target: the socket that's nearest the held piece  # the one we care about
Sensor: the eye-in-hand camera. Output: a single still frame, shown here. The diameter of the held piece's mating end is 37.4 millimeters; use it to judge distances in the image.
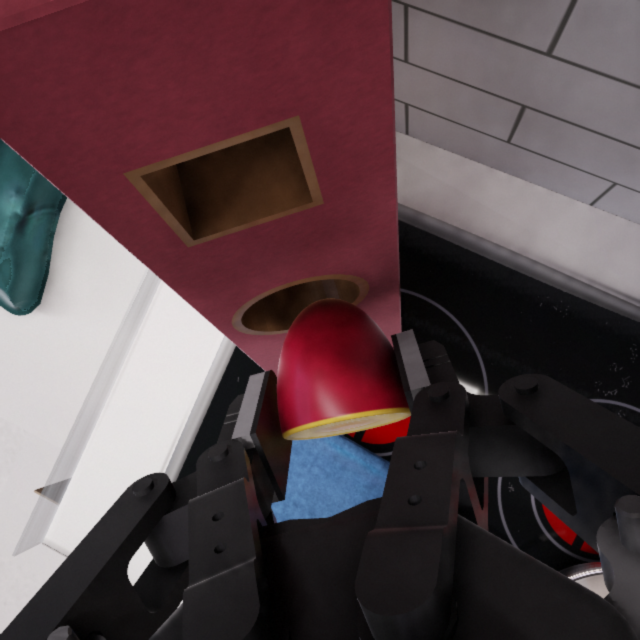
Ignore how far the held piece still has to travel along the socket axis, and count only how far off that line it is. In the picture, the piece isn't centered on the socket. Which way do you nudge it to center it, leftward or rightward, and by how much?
Leftward, 7 mm

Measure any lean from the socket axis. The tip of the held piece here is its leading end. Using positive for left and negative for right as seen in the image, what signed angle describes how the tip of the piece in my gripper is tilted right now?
-5°

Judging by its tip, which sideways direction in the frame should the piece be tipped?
Left

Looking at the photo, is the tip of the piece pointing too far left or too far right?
It's pointing too far right.

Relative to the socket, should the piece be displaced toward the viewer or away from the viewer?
Away from the viewer

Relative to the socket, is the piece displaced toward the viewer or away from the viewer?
Toward the viewer

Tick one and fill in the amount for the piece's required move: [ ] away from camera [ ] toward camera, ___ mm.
Away from camera, 2 mm
